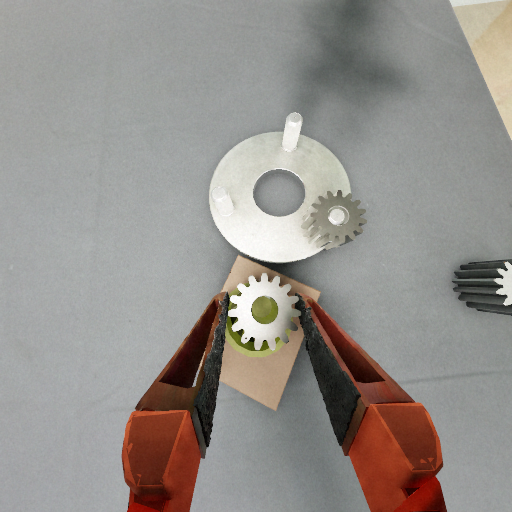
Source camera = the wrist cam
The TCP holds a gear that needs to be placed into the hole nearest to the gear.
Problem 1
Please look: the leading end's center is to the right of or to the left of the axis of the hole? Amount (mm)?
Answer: Right, 3.7 mm
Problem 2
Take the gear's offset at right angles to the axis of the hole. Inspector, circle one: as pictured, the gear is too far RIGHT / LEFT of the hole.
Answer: Right
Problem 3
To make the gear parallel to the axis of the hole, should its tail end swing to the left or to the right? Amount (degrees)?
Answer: Left, 4 deg
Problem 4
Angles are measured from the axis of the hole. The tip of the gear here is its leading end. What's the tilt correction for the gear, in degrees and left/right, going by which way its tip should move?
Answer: 4° right
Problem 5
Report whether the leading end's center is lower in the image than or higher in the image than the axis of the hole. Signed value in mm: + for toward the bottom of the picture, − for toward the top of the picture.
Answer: -8.7
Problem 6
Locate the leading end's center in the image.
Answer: (261, 306)
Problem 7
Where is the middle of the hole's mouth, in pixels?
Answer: (256, 317)
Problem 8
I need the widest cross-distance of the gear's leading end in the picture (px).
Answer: 60 px
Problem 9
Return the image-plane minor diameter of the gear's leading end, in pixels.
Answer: 57 px
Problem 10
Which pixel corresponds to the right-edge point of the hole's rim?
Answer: (287, 318)
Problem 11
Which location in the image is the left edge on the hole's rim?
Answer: (225, 317)
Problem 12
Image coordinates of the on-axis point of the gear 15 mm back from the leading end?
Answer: (263, 308)
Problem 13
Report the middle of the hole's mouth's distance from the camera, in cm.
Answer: 12.0 cm
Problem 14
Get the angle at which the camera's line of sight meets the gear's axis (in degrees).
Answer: 6 deg
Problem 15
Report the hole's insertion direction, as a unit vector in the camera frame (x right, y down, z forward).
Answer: [0.03, 0.16, 0.99]
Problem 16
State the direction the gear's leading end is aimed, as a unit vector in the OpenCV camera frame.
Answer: [-0.04, 0.26, 0.97]
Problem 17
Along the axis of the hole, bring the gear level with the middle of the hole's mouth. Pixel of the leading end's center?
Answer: (261, 305)
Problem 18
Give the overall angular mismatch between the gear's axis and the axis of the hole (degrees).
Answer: 7 deg
